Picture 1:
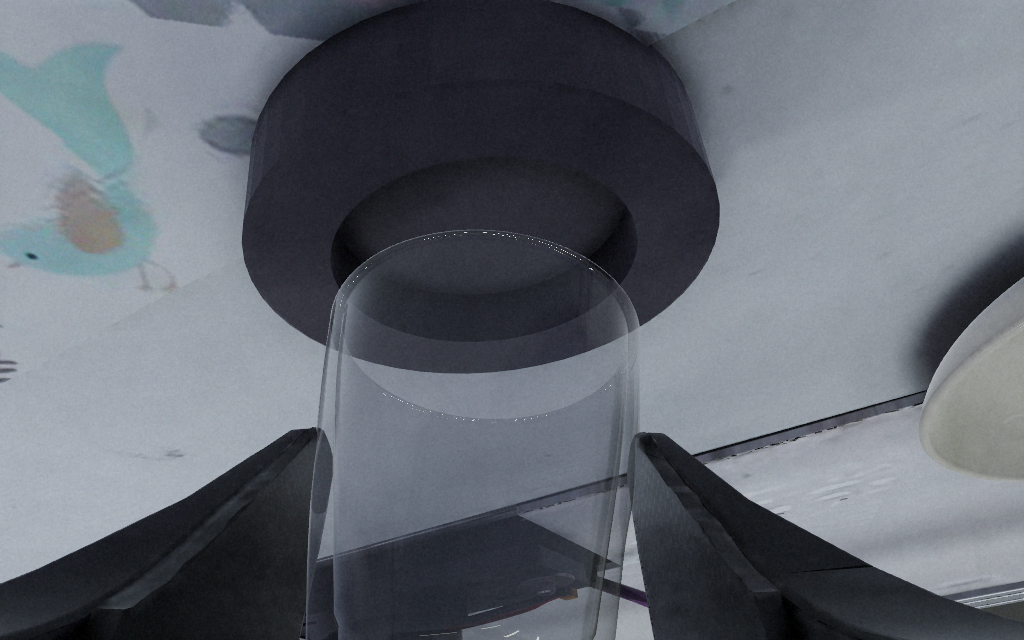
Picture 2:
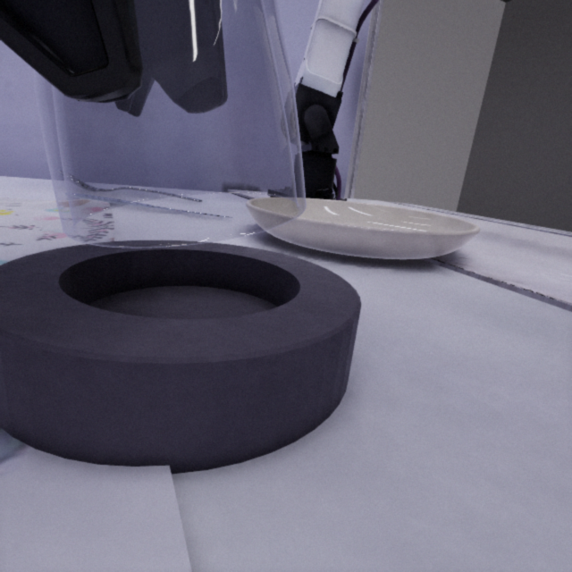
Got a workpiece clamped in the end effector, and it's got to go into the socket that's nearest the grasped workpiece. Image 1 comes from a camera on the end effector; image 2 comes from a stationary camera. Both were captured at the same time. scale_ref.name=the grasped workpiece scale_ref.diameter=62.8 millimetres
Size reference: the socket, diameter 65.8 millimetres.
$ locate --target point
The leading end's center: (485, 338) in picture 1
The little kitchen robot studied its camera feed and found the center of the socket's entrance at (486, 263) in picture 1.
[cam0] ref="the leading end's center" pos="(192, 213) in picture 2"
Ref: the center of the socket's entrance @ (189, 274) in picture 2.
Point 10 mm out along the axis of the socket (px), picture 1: (489, 302)
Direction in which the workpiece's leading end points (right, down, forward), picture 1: [0.03, -0.76, 0.64]
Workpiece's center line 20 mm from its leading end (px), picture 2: (180, 135)
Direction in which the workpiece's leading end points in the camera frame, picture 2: [0.05, 0.91, 0.40]
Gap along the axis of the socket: 18.2 mm
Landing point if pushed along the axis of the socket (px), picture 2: (190, 276)
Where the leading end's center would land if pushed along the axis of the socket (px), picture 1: (479, 266)
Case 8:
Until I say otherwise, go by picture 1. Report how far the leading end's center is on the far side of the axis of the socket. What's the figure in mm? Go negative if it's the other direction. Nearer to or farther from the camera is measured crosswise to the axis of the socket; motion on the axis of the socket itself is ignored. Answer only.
0.9
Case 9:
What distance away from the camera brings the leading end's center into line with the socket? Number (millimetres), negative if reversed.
-0.9
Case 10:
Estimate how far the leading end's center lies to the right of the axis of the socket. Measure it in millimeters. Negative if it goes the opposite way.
-1.6
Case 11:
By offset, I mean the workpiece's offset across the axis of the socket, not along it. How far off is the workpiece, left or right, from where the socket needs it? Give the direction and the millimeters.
1.6 mm left
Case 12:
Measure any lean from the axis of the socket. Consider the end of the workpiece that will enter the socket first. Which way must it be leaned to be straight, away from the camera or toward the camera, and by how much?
Toward the camera, 8°
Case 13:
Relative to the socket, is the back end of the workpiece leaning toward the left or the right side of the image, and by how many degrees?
Toward the left side, 7 degrees
